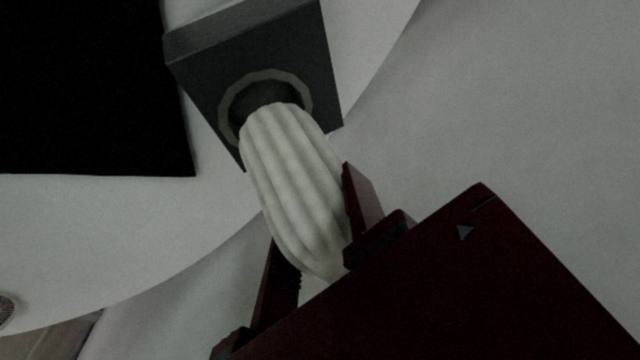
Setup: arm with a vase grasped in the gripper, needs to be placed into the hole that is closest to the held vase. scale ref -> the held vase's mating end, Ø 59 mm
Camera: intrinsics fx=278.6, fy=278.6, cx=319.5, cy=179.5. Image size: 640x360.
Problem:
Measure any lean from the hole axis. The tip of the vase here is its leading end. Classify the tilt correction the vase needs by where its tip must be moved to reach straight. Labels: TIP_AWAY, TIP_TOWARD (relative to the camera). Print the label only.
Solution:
TIP_AWAY

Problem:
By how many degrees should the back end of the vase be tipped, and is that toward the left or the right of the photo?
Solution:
2°, toward the left.

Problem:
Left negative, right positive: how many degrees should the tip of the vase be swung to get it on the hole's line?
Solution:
2°

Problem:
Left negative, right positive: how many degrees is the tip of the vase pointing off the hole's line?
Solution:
-2°

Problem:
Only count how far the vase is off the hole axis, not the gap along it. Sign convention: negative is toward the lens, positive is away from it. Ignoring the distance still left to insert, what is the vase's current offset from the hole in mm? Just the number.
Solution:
4.7

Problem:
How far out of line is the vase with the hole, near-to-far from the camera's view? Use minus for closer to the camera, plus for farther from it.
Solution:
+4.7 mm

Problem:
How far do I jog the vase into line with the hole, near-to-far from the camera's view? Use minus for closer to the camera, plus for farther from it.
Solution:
-4.7 mm
